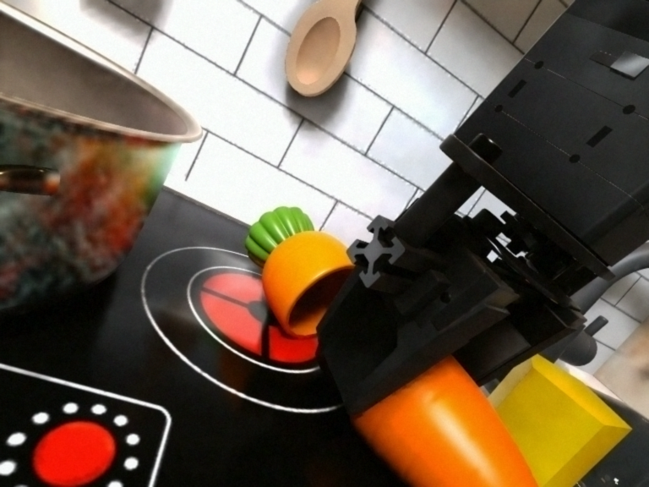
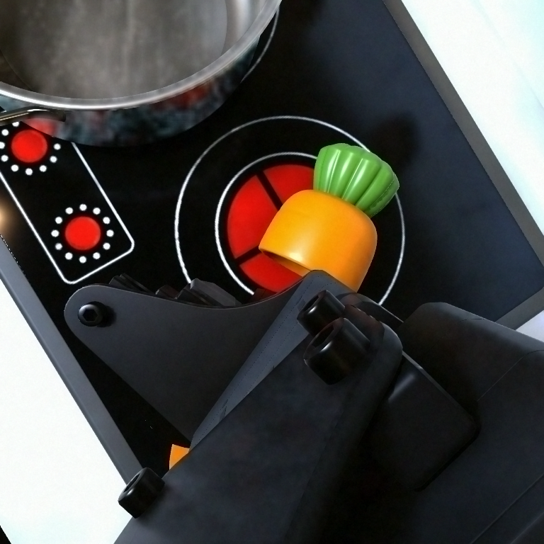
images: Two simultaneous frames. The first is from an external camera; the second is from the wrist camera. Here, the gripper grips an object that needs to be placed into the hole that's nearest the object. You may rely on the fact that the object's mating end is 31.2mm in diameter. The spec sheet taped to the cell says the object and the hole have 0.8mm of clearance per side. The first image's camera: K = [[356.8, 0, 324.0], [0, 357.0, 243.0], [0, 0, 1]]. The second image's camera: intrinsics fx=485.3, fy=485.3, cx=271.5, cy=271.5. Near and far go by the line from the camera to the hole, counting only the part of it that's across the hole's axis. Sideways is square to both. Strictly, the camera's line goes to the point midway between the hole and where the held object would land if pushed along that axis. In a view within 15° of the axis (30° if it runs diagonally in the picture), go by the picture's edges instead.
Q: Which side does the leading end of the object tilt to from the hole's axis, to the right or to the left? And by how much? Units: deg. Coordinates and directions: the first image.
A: left, 4°

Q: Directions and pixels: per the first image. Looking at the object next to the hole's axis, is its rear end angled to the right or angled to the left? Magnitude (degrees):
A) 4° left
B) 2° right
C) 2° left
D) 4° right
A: D

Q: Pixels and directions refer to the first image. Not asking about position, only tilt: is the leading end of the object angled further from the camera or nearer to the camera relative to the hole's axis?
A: further
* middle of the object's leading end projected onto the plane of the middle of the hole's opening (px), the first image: (333, 307)
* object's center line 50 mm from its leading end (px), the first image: (469, 466)
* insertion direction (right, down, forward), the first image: [-0.52, -0.62, 0.59]

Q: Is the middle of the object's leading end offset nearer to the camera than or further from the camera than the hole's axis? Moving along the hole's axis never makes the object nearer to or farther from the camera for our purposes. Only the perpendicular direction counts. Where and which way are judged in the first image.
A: further
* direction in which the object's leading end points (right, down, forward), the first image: [-0.52, -0.47, 0.71]
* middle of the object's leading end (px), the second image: (295, 313)
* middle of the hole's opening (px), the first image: (329, 303)
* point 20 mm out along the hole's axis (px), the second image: (278, 324)
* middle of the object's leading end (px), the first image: (354, 335)
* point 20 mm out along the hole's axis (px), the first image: (361, 346)
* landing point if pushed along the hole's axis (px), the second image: (313, 278)
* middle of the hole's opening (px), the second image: (305, 273)
